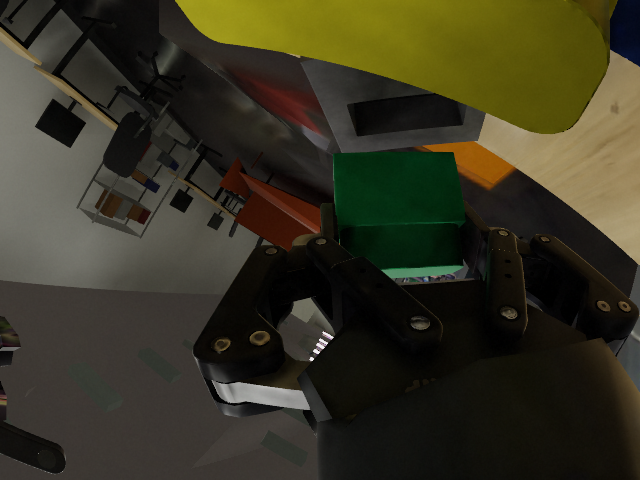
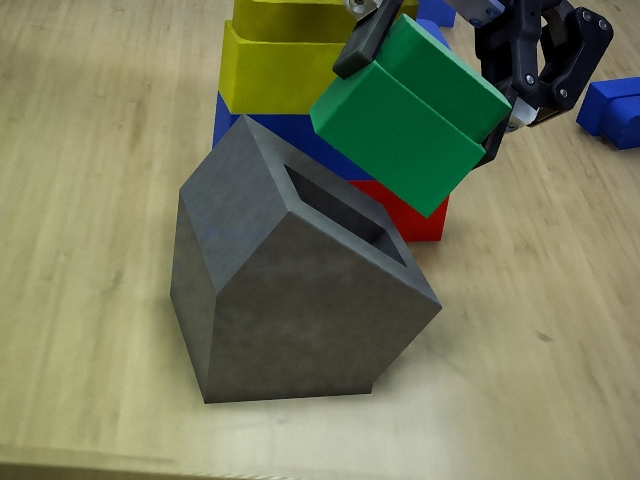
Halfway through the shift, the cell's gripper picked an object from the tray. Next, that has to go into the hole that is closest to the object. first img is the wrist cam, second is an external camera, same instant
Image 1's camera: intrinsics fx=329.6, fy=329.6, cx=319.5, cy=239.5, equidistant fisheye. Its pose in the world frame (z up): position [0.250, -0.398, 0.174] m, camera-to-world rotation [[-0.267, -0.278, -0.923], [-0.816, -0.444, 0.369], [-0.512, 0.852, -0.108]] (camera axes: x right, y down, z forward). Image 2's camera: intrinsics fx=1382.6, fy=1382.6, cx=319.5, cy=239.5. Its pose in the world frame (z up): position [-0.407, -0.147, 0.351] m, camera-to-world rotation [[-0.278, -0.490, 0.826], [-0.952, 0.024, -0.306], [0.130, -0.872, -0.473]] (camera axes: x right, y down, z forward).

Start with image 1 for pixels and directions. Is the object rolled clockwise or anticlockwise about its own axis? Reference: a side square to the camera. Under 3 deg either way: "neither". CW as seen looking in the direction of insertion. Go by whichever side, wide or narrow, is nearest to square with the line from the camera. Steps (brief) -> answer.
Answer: Across its leading end, its midline runs from (333, 167) to (445, 165)
Square to the camera, that would run from (334, 173) to (448, 160)
So it's rolled about 12° clockwise
Final answer: Clockwise
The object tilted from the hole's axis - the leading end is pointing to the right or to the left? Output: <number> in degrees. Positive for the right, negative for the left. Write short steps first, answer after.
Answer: Leading end at (391, 166)
50 mm back along its center line: (401, 256)
If it were straight, that would be at (400, 257)
The difference has a component of 0.8 px to the right
At about 2.01 px/mm, that's 0.8 / 2.01 = 0.4 mm
Its tail end leans asin(0.4 / 50) = 0° that way
Final answer: 0
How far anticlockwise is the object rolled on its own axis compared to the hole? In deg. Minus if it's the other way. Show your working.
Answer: Across its leading end, its midline runs from (333, 167) to (445, 165)
Matched to the hole, that would run from (334, 173) to (448, 159)
So it's rolled about 13° clockwise
Final answer: -13
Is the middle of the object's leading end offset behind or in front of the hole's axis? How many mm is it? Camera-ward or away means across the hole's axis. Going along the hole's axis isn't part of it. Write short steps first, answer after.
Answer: Image 1: leading end at (391, 166), hole at (409, 114)
Image 2: leading end at (367, 164), hole at (345, 215)
Let g be the gap along the axis, d the offset away from image 1's camera, and s the offset to the right in image 1
s ≈ -14.4 mm
In image 1 it looks 26.1 mm out along the axis: 0.82 g + 0.58 d + 0.03 s = 26.1
In image 2 it looks 22.8 mm out along the axis: 0.97 g - 0.2 d + 0.13 s = 22.8
Solving: g = 27.0 mm, d = 7.6 mm
Final answer: 7.6 mm behind
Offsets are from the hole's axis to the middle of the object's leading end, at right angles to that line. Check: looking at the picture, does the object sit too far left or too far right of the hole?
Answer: Too far left
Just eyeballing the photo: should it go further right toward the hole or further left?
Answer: It should go further right.
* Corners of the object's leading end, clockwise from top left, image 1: (332, 153), (454, 151), (438, 178), (333, 180)
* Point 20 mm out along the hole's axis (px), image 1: (415, 144)
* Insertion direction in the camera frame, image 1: [-0.02, -0.97, 0.26]
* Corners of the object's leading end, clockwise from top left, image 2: (308, 109), (416, 192), (427, 219), (314, 133)
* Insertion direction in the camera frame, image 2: [-0.64, 0.73, 0.26]
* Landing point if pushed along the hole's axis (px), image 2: (327, 210)
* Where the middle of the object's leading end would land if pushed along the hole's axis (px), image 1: (385, 125)
